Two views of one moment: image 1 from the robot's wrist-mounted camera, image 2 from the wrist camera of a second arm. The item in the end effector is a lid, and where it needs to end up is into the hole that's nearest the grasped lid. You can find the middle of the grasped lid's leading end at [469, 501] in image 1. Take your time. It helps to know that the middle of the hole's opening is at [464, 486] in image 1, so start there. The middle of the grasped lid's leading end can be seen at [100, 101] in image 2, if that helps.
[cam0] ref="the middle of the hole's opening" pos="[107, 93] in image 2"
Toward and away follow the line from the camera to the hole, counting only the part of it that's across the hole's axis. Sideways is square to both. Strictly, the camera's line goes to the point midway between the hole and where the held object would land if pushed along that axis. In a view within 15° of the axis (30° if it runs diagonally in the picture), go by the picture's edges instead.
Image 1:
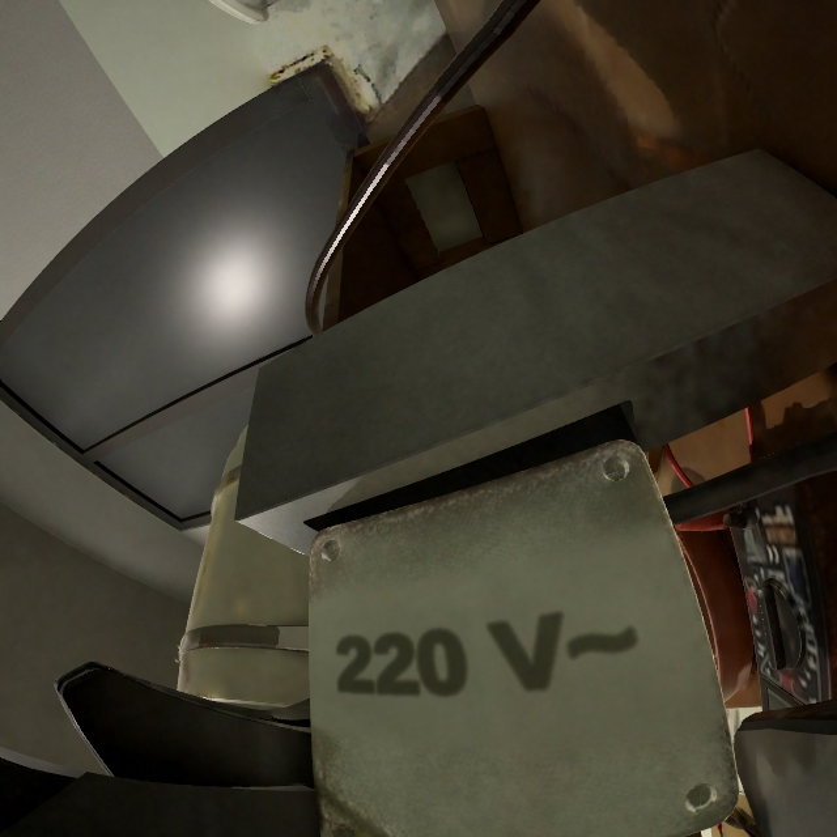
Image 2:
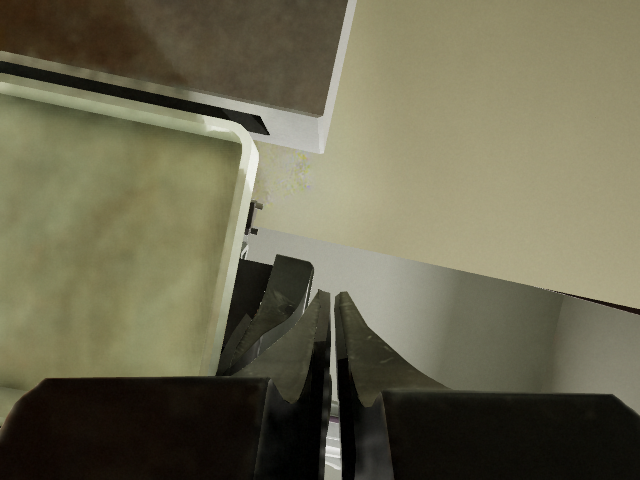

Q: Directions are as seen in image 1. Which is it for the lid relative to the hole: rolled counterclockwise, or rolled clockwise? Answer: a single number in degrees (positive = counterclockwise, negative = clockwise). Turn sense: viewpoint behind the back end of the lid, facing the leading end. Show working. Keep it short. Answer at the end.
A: Across its leading end, its midline runs from [330, 539] to [627, 450]
Matched to the hole, that would run from [335, 541] to [627, 445]
So it's rolled about 3° clockwise
Answer: -3
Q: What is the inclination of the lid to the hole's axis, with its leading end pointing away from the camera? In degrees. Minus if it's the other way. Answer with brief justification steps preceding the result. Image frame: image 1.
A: If it were straight, the lid would be seen about 63° from end-on
It's seen about 63° from end-on
Its back end leans 63 - 63 = 0°
Answer: 0
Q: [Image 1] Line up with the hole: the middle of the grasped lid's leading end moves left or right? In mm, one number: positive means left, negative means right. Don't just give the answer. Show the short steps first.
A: Leading end at [469, 501], hole at [464, 486]
Gap along the axis ≈ 2.9 mm
Pushed straight in, it lands at [467, 491]
Its miss has a component of 1.9 px right
Scale that way ≈ 4.28 px/mm
Offset = 1.9 / 4.28 = 0.4 mm
Answer: 0.4
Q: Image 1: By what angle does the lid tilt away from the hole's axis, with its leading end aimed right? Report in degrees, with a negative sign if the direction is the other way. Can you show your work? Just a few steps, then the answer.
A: Leading end at [469, 501]
50 mm back along its center line: [503, 722]
If it were straight, that would be at [507, 721]
The difference has a component of 4.6 px left
At about 5.23 px/mm, that's 4.6 / 5.23 = 0.9 mm
Its back end leans asin(0.9 / 50) = 1° that way, so its leading end points right
Answer: 1
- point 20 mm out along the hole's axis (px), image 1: [479, 567]
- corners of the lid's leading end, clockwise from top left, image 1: [313, 528], [627, 432], [628, 465], [346, 548]
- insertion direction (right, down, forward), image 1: [-0.10, -0.77, 0.63]
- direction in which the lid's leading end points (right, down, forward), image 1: [-0.09, -0.78, 0.63]
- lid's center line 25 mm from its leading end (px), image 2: [81, 200]
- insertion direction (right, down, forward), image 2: [0.21, -0.98, -0.01]
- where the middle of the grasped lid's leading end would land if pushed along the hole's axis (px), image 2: [102, 89]
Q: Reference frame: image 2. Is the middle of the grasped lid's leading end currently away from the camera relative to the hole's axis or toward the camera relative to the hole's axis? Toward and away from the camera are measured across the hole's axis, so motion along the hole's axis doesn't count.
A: toward
